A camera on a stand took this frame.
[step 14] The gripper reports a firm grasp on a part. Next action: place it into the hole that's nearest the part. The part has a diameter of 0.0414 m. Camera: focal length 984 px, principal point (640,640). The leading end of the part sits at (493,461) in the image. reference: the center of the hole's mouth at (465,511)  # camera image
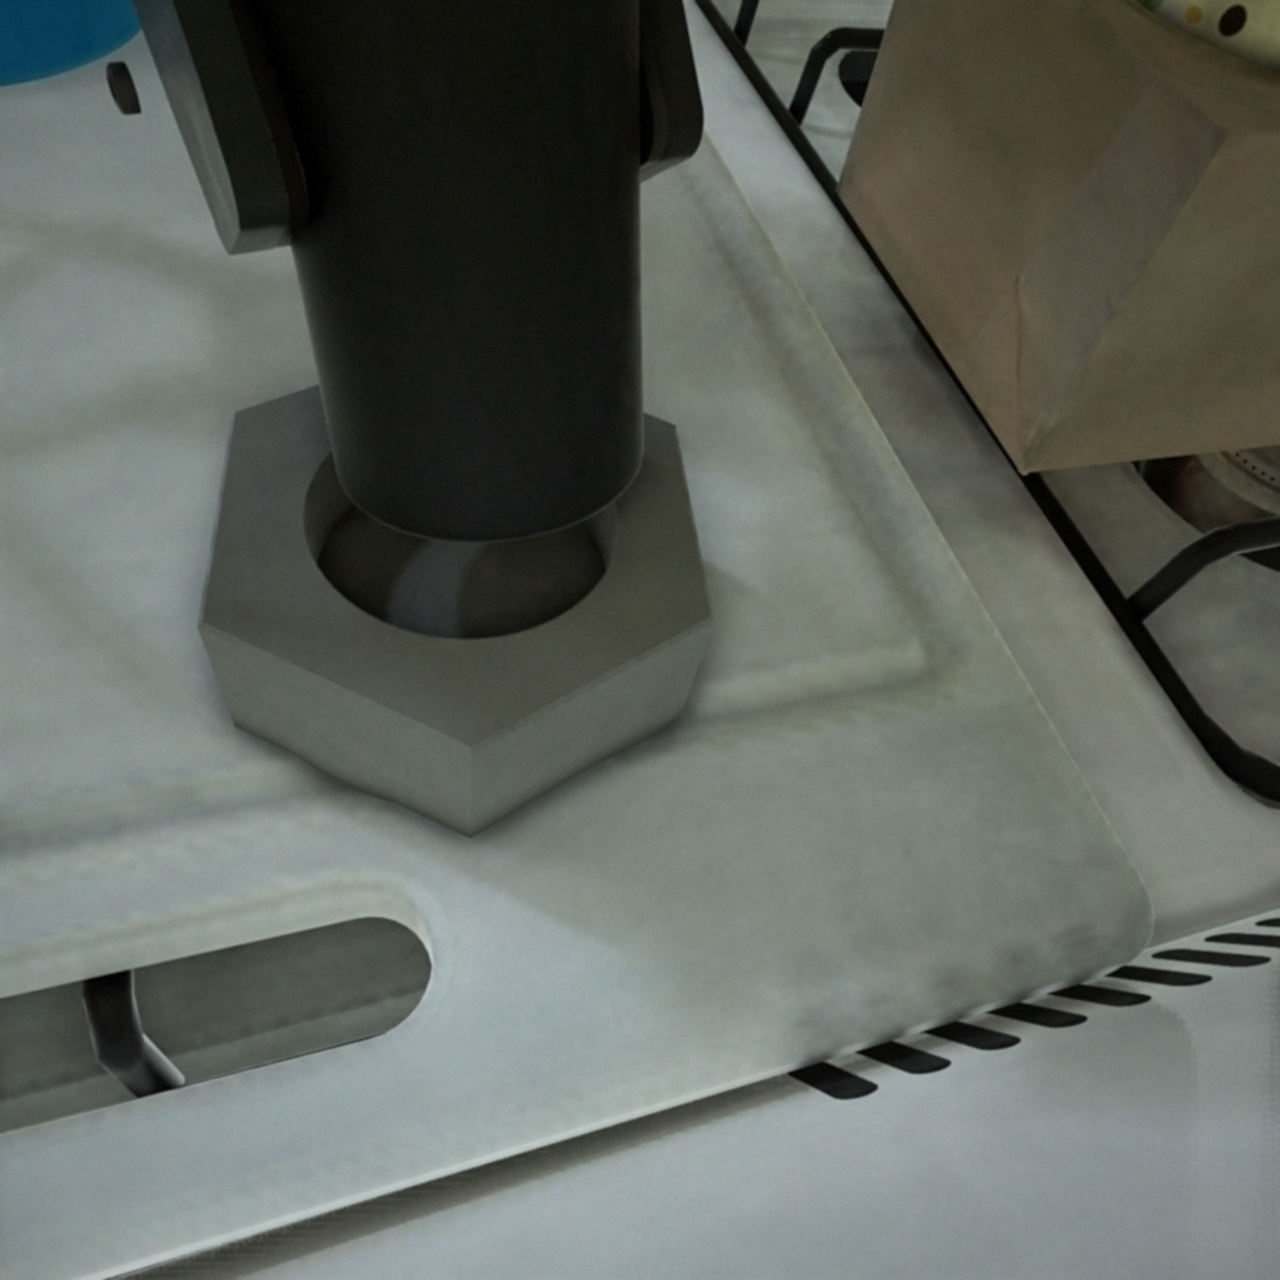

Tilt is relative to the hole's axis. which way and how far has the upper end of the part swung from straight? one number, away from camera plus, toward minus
+14°
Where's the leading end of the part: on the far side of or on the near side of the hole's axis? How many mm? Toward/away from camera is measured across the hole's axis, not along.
Far side, 3 mm
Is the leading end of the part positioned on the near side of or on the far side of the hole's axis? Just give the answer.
Far side
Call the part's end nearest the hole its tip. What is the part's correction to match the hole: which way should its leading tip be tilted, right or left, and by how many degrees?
Left, 7 degrees
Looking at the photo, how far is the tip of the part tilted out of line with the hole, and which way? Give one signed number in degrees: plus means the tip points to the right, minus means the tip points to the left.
7°
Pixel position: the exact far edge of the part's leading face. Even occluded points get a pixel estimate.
(497,391)
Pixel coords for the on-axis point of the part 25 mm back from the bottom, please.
(472,281)
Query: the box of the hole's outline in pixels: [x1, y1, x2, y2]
[304, 404, 618, 638]
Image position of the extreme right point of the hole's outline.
(619,517)
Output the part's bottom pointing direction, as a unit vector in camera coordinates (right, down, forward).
[0.00, 0.75, 0.66]
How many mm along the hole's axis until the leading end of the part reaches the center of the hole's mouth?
7 mm
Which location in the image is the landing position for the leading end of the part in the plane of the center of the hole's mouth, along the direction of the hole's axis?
(492,497)
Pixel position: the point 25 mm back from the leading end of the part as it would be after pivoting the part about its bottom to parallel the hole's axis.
(498,308)
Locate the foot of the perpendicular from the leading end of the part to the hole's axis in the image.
(465,475)
